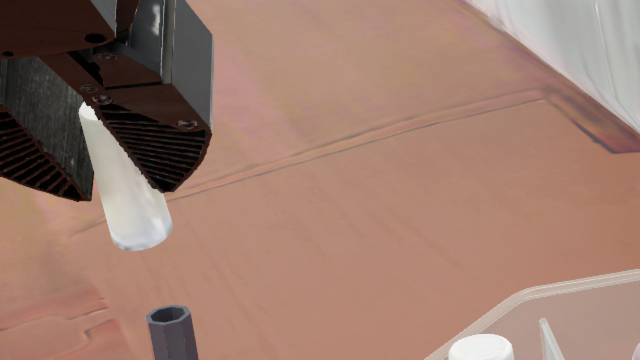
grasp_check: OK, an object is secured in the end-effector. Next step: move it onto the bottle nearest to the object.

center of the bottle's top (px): (167, 314)
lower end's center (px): (142, 230)
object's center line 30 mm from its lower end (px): (116, 145)
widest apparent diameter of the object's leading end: 63 px
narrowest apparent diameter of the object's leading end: 36 px
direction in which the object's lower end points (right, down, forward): [0.19, 0.79, 0.58]
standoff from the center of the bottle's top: 24.9 mm
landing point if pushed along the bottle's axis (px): (156, 311)
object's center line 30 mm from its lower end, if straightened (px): (124, 131)
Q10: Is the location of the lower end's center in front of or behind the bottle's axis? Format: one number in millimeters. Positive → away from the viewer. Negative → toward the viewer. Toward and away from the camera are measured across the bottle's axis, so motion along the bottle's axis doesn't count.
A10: 3.5
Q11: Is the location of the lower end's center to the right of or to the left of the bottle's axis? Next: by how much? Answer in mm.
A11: left, 3.0 mm
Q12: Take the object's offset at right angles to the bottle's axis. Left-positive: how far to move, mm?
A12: -3.0 mm
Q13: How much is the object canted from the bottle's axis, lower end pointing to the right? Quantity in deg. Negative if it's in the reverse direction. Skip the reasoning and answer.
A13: 5
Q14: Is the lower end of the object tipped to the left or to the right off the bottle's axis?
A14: right
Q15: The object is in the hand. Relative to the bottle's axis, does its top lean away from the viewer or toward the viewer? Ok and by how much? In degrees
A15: toward, 14°
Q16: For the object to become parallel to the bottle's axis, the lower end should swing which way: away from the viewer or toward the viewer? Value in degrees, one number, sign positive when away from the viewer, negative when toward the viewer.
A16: -14
